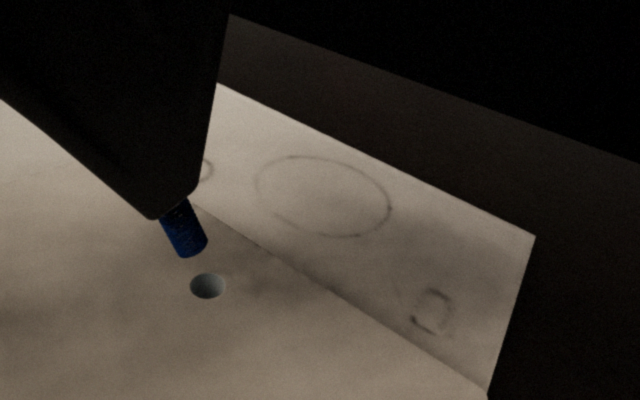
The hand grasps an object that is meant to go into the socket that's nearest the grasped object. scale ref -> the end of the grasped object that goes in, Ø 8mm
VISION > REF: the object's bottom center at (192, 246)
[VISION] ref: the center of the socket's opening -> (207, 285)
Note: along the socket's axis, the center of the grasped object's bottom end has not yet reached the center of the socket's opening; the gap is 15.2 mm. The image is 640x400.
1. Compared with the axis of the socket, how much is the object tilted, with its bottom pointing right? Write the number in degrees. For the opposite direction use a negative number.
+23
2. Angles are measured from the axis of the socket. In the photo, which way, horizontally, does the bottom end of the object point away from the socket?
Right
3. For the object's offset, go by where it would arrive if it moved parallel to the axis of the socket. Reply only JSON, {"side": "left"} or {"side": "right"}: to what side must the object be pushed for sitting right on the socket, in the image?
{"side": "right"}
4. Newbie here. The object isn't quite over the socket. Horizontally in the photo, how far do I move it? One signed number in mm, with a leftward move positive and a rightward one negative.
-4.3 mm
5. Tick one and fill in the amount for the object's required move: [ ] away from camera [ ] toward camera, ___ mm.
Away from camera, 1.0 mm
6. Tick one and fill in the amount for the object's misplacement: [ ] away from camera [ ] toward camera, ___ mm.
Toward camera, 1.0 mm
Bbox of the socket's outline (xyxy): [190, 272, 225, 298]
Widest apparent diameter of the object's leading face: 34 px
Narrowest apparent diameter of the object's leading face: 19 px
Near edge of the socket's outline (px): (207, 298)
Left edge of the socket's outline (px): (190, 285)
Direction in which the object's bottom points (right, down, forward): [0.20, 0.79, 0.58]
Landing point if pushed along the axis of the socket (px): (191, 287)
